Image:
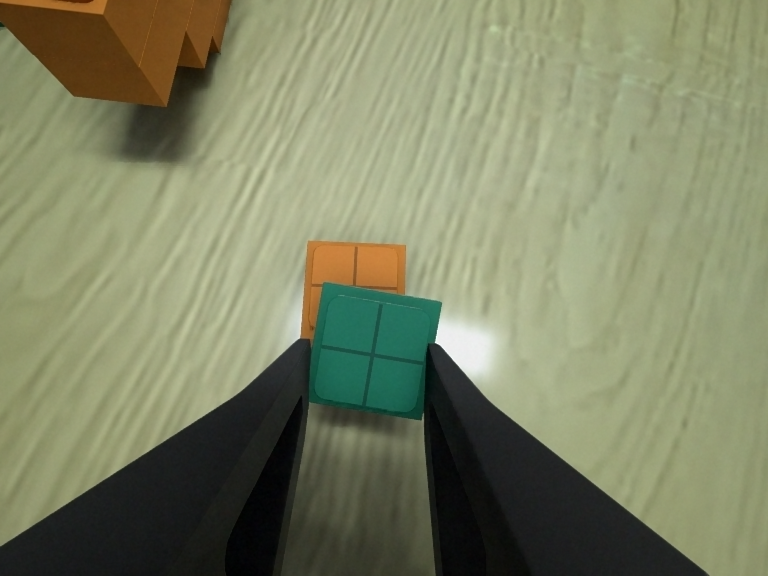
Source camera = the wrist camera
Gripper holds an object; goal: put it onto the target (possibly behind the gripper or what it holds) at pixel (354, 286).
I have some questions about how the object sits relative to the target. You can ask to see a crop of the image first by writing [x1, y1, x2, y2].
[160, 176, 560, 576]
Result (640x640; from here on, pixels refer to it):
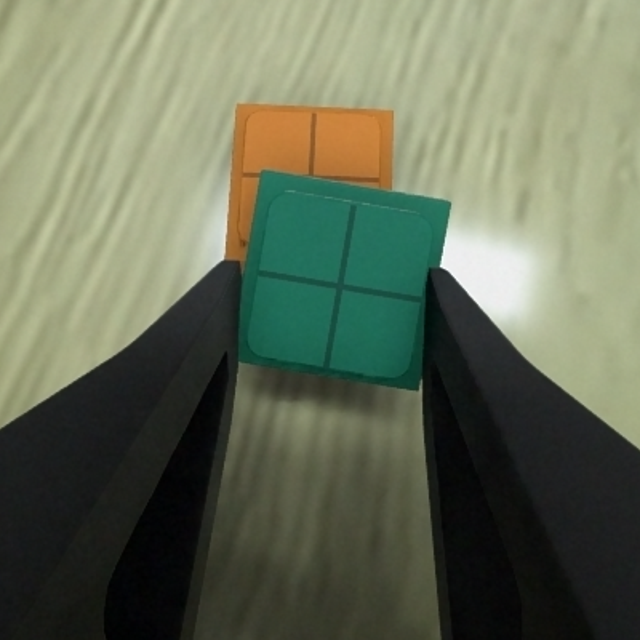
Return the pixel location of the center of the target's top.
(310,177)
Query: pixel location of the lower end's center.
(340,272)
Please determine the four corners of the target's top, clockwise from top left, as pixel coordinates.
(244,107), (383,113), (380,250), (234,245)
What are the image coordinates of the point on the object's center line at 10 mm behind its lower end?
(340,281)
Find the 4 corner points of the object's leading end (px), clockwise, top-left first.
(266,169), (443,199), (413,375), (236,346)
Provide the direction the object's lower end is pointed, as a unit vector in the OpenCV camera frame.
[-0.02, -0.02, 1.00]
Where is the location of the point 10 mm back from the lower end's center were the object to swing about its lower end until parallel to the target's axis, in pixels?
(341,265)
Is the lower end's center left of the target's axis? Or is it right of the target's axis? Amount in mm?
5.6 mm right
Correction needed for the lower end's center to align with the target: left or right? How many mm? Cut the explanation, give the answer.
5.6 mm left
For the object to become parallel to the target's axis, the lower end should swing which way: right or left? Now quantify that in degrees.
1° left
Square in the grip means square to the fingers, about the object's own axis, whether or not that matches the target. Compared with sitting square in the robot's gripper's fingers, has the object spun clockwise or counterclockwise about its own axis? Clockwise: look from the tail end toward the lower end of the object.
clockwise
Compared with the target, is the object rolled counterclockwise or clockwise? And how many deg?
7° clockwise
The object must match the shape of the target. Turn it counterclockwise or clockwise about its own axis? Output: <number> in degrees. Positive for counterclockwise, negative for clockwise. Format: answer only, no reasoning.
7
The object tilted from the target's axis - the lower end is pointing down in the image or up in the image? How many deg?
15° up
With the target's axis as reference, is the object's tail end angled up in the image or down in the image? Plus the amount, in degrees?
15° down
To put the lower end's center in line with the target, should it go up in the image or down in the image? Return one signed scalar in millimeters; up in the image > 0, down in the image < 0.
18.6
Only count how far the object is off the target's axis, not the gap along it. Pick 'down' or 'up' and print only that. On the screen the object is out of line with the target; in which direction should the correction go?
up
